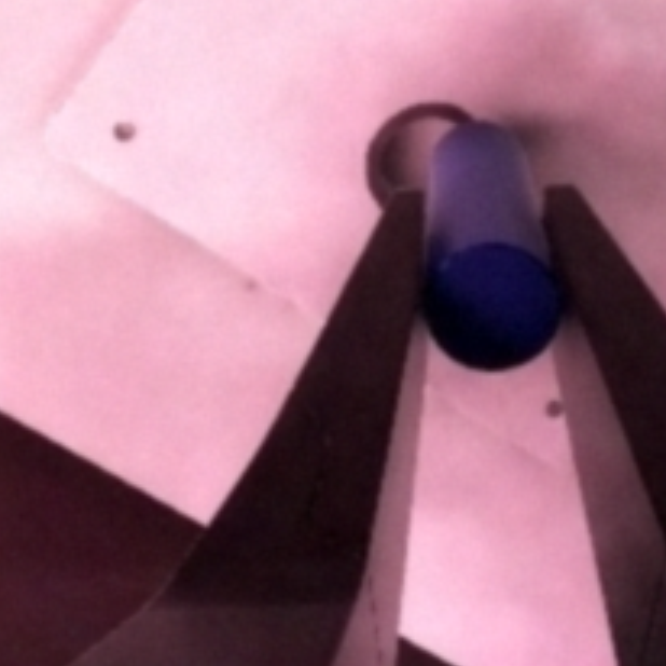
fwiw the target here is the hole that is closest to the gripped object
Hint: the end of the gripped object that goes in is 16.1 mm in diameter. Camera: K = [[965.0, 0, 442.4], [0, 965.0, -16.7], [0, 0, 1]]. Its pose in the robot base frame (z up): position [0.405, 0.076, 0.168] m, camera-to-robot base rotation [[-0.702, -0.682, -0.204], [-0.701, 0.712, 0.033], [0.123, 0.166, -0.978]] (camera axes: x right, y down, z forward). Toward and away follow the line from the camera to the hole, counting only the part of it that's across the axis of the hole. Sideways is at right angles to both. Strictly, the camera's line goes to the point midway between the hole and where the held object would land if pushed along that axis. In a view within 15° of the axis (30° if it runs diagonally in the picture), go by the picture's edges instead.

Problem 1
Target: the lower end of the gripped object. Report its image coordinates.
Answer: [478, 166]
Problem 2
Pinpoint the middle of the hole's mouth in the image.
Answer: [430, 166]
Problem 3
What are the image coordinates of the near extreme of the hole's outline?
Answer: [412, 121]
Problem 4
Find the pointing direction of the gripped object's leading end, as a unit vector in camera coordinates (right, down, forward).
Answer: [0.01, -0.14, 0.99]
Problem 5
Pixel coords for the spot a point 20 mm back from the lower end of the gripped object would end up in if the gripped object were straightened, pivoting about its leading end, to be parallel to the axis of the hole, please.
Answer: [500, 214]
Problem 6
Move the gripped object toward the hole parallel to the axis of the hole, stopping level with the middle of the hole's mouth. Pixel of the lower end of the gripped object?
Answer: [475, 159]
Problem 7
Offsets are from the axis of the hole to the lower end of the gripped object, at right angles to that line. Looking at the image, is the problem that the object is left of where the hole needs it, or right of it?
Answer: It's right of it.
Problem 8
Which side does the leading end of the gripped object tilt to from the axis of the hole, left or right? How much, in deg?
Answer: 6.4 deg right
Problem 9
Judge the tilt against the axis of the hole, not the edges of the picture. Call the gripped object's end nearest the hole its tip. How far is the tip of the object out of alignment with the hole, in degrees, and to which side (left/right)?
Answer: 6.4 degrees, right
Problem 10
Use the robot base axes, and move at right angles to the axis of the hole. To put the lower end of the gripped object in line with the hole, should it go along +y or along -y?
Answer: +y
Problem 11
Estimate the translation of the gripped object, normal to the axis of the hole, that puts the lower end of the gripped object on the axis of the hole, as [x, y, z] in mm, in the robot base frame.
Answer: [4.8, 6.1, 0.0]
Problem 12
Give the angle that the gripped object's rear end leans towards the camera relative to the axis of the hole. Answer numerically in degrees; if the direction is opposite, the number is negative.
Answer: +3.9
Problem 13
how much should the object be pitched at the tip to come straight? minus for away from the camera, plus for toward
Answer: +3.9°
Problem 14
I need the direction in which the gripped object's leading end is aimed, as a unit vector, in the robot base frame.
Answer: [-0.11, -0.07, -0.99]
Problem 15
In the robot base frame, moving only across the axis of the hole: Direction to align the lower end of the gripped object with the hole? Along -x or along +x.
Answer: +x
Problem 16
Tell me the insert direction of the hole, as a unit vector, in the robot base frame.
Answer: [0.00, 0.00, -1.00]
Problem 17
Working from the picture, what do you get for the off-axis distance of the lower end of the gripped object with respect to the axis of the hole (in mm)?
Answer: 7.7
